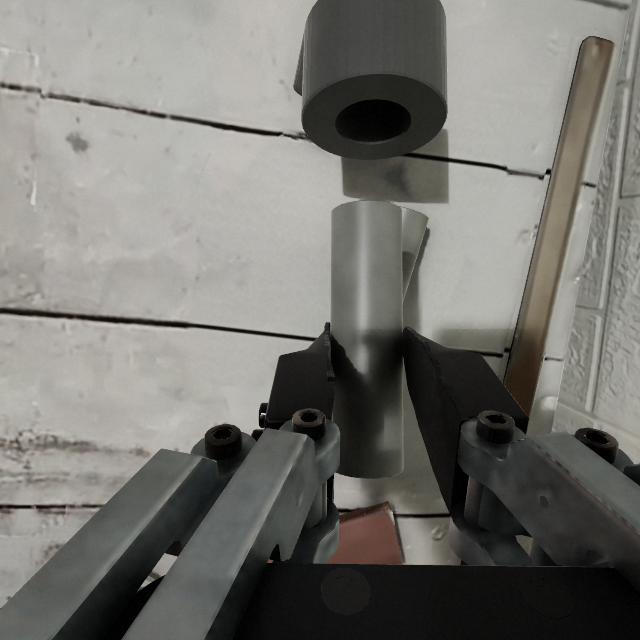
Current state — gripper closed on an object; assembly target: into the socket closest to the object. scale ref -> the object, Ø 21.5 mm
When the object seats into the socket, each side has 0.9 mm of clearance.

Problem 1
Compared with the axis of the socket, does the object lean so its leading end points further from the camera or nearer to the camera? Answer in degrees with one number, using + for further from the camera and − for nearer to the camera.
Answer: -4.2
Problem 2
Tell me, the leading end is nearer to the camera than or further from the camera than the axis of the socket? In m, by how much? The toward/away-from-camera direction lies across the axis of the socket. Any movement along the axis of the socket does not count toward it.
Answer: further, 0.0020 m
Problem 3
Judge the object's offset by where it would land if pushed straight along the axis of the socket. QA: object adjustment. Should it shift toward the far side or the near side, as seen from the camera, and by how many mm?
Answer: Near side, 2.0 mm
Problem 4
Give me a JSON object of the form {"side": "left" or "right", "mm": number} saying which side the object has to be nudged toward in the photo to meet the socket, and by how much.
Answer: {"side": "right", "mm": 1.7}
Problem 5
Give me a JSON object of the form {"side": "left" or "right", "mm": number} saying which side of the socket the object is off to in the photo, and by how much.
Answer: {"side": "left", "mm": 1.7}
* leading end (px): (366, 211)
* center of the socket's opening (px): (372, 123)
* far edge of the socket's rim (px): (372, 144)
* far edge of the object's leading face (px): (366, 222)
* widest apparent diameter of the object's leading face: 71 px
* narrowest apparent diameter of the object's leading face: 23 px
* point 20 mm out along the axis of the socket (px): (372, 184)
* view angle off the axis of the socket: 57.4°
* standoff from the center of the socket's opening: 0.0278 m
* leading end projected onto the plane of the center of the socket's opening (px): (367, 127)
